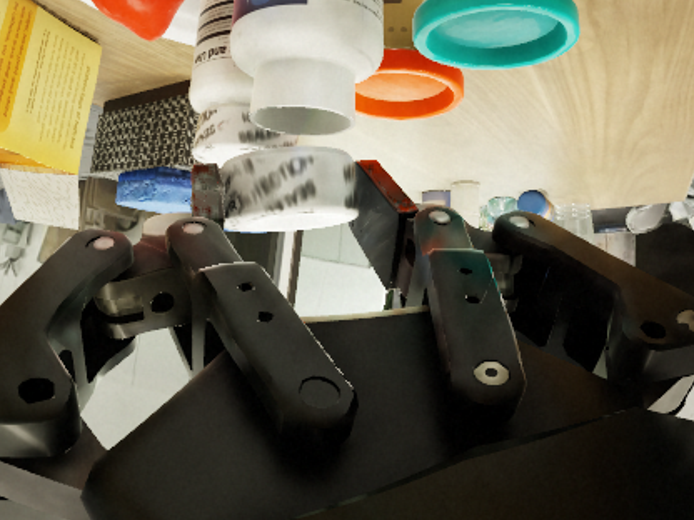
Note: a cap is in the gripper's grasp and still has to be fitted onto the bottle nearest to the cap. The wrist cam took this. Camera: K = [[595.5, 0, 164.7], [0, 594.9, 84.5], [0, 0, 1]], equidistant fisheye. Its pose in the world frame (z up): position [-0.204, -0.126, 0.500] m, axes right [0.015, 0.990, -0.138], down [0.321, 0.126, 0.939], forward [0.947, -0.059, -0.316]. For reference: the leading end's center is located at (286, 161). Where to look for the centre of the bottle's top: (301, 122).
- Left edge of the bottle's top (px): (248, 118)
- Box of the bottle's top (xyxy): [249, 105, 355, 136]
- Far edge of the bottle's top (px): (300, 136)
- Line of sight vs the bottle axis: 74 degrees
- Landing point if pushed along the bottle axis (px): (289, 123)

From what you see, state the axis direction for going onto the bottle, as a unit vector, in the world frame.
[0.00, 0.00, -1.00]

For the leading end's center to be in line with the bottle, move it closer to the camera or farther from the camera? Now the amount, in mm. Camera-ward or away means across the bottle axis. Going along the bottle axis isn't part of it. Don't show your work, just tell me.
1.8 mm closer

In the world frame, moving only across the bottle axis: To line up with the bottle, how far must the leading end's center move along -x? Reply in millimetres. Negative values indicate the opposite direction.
2.4

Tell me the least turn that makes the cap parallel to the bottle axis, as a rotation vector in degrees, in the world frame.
[8, 2, 0]

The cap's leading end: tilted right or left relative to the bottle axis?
Left

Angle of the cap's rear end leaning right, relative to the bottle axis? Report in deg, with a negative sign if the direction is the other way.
9

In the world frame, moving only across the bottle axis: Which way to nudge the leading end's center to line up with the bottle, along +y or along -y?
+y

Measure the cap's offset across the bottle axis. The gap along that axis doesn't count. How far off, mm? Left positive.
3.5 mm

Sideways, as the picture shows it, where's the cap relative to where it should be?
Too far left

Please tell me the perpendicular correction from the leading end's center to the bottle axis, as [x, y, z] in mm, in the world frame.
[-2.4, 3.1, 0.0]
